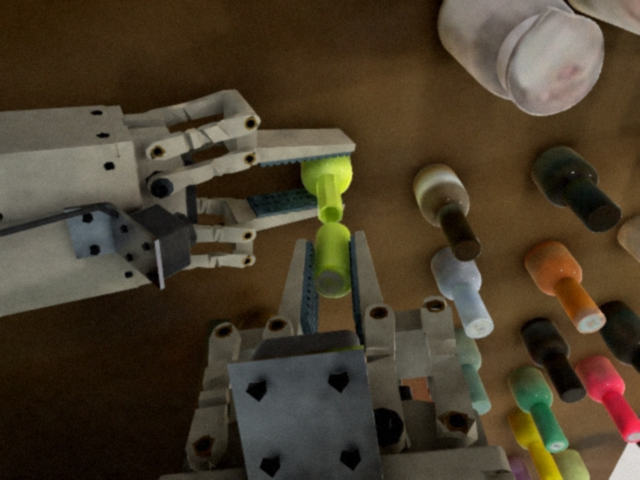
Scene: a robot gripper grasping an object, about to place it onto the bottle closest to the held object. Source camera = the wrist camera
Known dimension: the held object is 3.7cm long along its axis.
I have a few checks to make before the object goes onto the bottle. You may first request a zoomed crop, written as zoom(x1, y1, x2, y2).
zoom(280, 160, 430, 310)
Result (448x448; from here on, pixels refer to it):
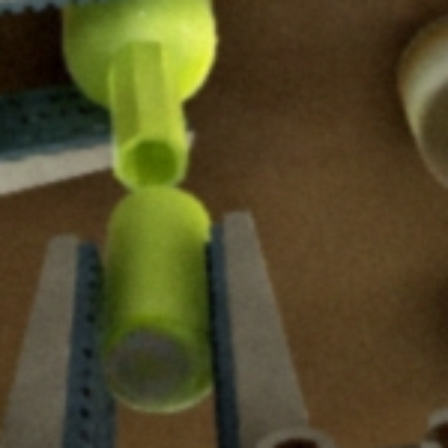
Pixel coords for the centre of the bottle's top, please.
(151, 163)
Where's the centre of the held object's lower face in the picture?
(159, 228)
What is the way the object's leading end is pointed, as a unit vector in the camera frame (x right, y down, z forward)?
[0.02, -0.54, 0.84]
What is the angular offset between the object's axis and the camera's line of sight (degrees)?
32°
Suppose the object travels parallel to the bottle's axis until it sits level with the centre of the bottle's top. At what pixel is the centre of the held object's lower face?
(154, 180)
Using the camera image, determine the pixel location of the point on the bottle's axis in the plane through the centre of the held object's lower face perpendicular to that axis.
(156, 211)
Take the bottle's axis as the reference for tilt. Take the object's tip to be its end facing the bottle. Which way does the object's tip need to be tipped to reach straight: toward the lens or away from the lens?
Toward the lens, by 3°.
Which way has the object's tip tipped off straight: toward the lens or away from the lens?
Away from the lens, by 3°.
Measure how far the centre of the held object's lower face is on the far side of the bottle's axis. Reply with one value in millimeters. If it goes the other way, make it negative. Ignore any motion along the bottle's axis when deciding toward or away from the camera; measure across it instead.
+3.4
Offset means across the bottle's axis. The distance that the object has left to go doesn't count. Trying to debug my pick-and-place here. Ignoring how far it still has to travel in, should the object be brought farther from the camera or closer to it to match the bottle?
Closer
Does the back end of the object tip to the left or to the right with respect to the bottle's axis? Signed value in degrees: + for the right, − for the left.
-3
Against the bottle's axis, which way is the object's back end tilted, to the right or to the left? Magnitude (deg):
left, 3°
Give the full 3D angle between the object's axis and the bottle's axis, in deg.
5°
